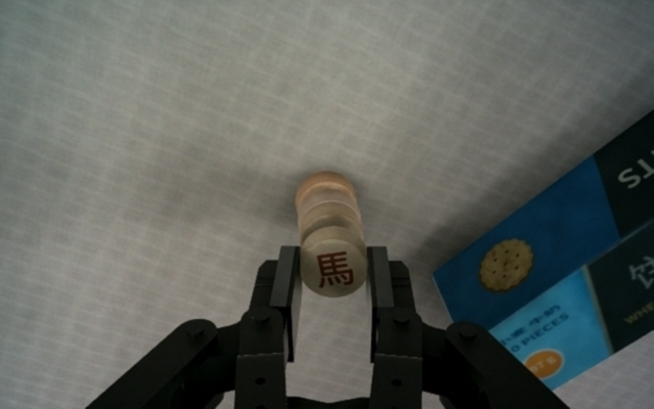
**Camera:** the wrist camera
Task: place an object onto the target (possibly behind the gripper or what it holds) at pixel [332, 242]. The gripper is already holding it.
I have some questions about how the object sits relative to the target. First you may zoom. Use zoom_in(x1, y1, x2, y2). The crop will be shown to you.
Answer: zoom_in(270, 190, 410, 330)
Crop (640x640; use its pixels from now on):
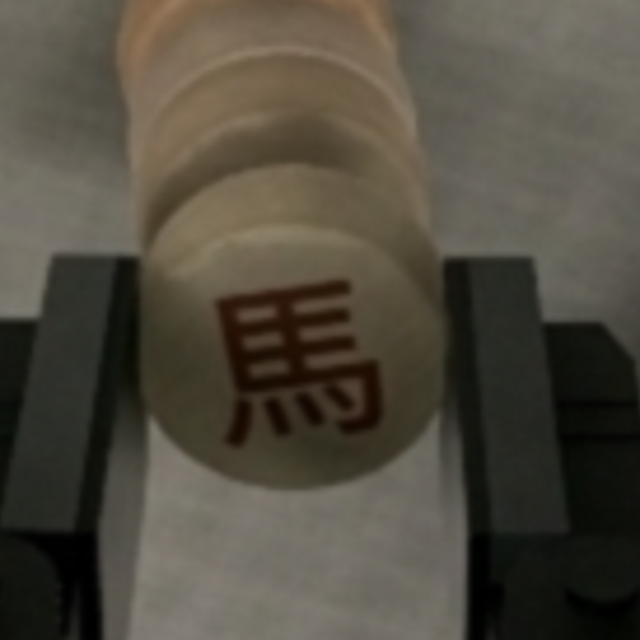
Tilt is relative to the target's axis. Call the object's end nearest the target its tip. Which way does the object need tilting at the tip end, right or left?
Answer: Left
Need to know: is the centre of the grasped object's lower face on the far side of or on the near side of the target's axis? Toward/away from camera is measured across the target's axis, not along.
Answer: near side
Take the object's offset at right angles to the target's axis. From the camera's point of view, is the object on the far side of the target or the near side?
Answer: The near side
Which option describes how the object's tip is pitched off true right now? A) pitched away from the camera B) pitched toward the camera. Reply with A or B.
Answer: A
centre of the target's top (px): [286, 237]
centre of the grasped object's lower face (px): [294, 292]
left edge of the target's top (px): [140, 260]
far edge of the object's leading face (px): [312, 419]
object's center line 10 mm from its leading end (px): [292, 362]
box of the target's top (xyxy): [140, 113, 430, 354]
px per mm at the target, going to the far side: 9.9
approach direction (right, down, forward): [-0.08, -0.52, 0.85]
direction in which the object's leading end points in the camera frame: [0.02, -0.47, 0.88]
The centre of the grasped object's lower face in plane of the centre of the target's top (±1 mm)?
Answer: no
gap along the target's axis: 11.0 mm
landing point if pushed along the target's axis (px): [282, 214]
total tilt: 7 deg
